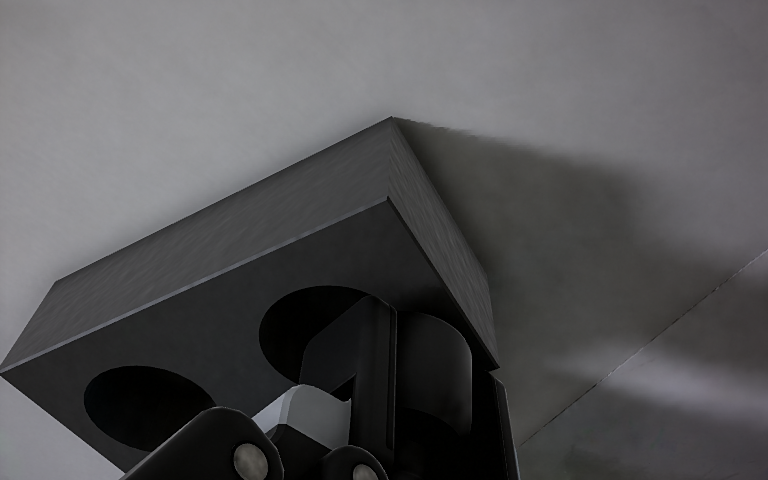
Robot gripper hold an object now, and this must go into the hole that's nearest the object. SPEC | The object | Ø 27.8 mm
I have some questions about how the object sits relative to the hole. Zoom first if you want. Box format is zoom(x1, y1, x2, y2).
zoom(130, 40, 570, 480)
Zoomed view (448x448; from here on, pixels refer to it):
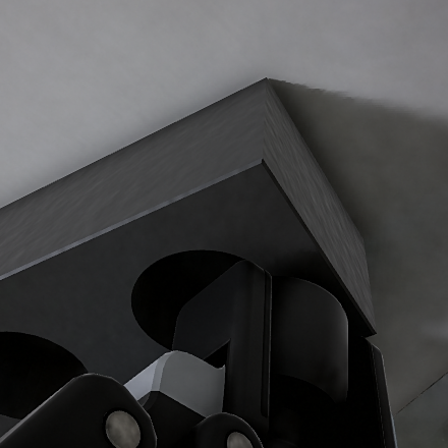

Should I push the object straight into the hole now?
No. Tilt the object's tail end 4° right and 5° toward the camera, pivoting on its leading end. Move the object 16 mm left. Then slide it straight in.

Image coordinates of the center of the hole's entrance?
x=207, y=308

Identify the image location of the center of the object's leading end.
x=281, y=318

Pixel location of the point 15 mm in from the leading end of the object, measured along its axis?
x=275, y=378

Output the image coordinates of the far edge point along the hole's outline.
x=206, y=359

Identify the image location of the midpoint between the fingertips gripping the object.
x=280, y=327

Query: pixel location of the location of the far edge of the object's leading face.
x=277, y=357

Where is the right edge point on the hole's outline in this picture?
x=283, y=313

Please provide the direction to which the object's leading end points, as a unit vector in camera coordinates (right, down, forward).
[0.10, -0.65, 0.75]

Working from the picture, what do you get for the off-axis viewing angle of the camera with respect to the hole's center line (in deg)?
46

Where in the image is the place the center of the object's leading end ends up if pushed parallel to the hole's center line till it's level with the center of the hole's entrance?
x=281, y=308

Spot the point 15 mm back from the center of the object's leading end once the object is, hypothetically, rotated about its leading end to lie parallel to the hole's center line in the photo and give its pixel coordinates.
x=281, y=375

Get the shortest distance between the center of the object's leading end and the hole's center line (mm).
16
